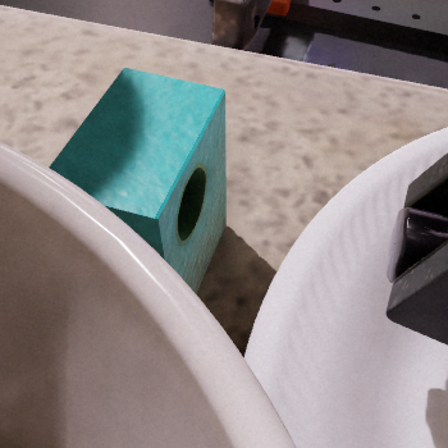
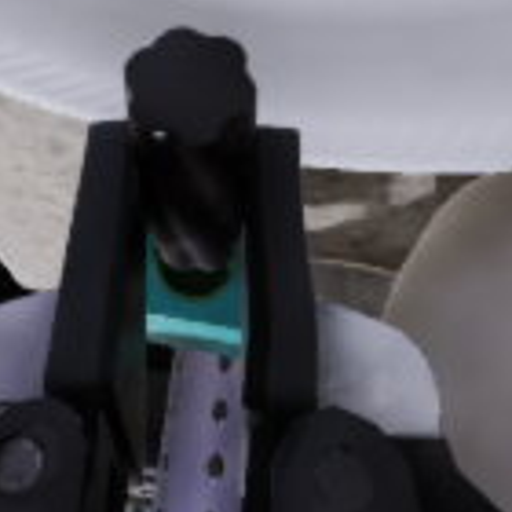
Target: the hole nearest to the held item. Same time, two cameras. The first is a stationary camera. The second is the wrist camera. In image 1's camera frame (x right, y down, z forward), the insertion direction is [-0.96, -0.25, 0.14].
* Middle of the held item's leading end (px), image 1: [391, 242]
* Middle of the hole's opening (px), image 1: [192, 204]
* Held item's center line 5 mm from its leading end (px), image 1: [417, 249]
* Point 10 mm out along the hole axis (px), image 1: [235, 215]
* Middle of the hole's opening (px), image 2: [193, 255]
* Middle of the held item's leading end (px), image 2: [195, 224]
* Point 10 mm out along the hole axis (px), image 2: [190, 239]
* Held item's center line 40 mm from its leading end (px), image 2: [181, 86]
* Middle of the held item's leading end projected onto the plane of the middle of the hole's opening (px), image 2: [206, 301]
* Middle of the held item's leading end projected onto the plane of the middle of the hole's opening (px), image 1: [182, 190]

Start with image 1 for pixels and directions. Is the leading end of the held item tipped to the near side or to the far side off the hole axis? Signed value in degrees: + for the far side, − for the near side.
-1.1

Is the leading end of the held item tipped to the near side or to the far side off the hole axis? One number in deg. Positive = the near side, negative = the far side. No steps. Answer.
1.1

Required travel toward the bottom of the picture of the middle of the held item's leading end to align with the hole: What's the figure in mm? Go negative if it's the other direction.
2.4

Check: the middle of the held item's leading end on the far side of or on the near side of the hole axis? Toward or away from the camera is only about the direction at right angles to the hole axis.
Near side

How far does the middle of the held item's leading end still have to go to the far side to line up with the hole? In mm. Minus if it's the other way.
9.4
